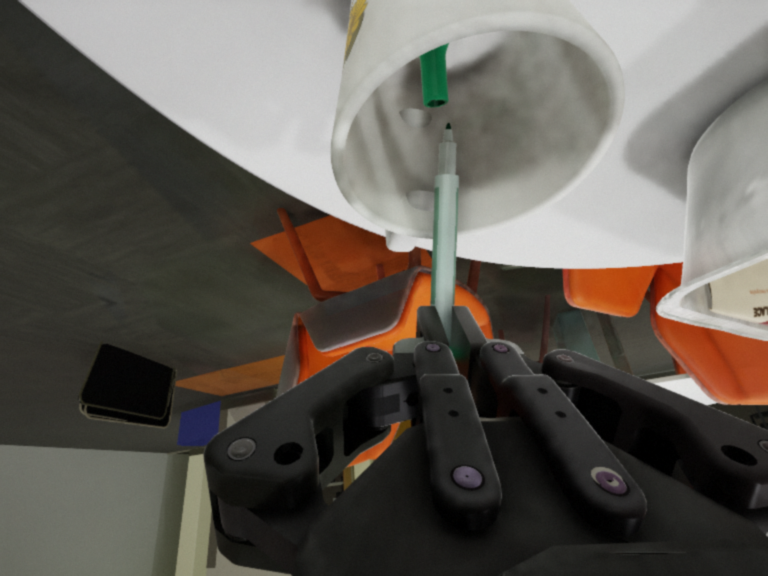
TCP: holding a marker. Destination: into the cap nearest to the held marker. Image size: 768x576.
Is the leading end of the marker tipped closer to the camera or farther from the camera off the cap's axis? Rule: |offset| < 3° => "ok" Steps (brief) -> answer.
If it were straight, the marker would be seen about 74° from end-on
It's seen about 73° from end-on
Its rear end leans 74 - 73 = 1° closer to the camera, so its leading end points farther from the camera
Answer: ok

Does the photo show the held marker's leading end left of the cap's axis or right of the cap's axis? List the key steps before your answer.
Leading end at [448, 122], cap at [436, 103]
Gap along the axis ≈ 8.2 mm
Pushed straight in, it lands at [447, 101]
Its miss has a component of 11.1 px right
Scale that way ≈ 2.51 px/mm
Offset = 11.1 / 2.51 = 4.4 mm
Answer: right

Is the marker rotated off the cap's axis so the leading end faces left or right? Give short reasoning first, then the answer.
Leading end at [448, 122]
50 mm back along its center line: [444, 246]
If it were straight, that would be at [457, 245]
The difference has a component of 13.0 px left
At about 2.42 px/mm, that's 13.0 / 2.42 = 5.4 mm
Its rear end leans asin(5.4 / 50) = 6° that way, so its leading end points right
Answer: right
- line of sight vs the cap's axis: 72°
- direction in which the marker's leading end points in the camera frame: [0.02, -1.00, -0.09]
